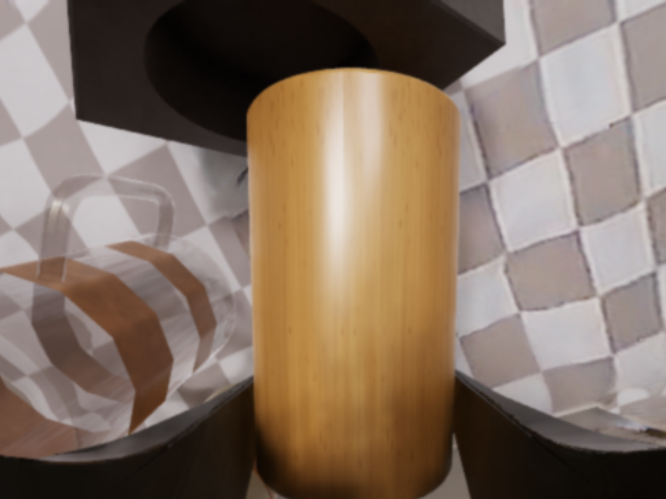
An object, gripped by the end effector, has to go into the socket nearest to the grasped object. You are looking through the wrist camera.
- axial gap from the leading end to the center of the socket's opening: 9 mm
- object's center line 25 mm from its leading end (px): (354, 200)

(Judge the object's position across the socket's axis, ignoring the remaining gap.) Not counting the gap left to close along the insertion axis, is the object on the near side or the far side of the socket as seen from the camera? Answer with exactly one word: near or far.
far

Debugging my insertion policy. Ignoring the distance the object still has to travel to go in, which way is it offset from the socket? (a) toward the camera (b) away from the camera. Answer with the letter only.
b

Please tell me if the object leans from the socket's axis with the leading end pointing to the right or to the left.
right

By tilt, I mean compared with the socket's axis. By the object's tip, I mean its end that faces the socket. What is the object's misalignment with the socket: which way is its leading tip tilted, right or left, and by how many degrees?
Right, 3 degrees
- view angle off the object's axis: 67°
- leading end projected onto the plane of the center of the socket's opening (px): (353, 100)

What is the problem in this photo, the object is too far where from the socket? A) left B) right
B

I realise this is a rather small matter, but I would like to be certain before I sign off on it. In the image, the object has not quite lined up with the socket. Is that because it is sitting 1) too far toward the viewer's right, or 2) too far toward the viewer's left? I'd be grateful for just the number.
1
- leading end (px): (354, 126)
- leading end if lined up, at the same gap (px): (273, 118)

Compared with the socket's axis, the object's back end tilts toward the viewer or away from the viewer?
away

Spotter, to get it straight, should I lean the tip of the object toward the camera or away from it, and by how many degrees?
Away from the camera, 6°
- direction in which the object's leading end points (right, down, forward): [0.00, -1.00, -0.10]
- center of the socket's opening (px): (272, 90)
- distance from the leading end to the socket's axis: 27 mm
